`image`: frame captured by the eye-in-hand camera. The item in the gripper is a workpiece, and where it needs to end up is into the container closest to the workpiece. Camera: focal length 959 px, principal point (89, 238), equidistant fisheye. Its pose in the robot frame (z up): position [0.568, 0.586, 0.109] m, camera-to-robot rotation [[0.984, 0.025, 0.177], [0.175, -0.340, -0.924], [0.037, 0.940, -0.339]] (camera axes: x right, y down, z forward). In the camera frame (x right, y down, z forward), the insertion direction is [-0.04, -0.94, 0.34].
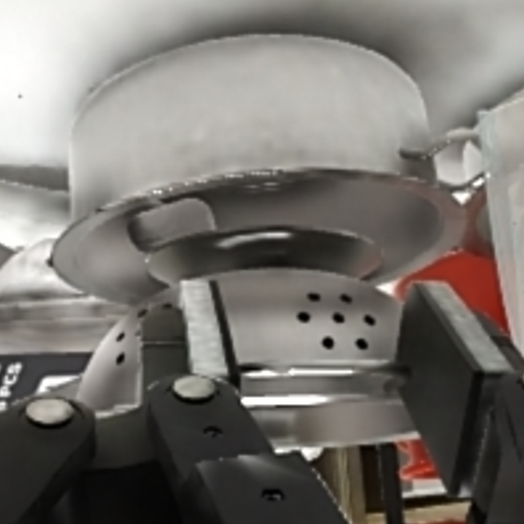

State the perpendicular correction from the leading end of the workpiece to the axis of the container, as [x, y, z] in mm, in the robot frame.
[-0.3, -1.6, 0.0]
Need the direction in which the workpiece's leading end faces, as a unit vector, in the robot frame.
[0.05, 0.06, -1.00]
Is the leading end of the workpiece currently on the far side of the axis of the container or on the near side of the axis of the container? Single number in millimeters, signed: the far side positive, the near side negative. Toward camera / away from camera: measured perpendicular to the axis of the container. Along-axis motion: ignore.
-1
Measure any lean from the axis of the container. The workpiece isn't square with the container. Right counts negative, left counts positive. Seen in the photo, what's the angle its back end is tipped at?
3.9°
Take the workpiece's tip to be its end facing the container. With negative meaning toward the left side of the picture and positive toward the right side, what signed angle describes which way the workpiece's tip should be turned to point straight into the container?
-3.9°
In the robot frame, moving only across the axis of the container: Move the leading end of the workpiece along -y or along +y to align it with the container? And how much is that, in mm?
2 mm -y
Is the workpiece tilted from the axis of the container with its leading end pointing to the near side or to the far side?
near side
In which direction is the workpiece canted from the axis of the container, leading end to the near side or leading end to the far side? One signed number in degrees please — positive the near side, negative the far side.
1.9
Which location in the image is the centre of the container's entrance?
(260, 255)
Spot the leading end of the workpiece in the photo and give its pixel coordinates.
(264, 261)
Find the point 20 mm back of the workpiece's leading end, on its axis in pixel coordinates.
(266, 343)
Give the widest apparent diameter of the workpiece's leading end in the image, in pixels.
235
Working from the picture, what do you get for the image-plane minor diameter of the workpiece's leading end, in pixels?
65
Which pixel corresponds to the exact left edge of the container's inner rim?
(75, 273)
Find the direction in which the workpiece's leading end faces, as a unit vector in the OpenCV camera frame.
[0.02, -0.96, 0.30]
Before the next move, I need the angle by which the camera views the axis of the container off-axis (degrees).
71.9
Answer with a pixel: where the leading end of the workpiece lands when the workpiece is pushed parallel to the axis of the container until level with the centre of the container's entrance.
(263, 253)
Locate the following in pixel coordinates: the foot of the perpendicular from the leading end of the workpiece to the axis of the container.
(261, 263)
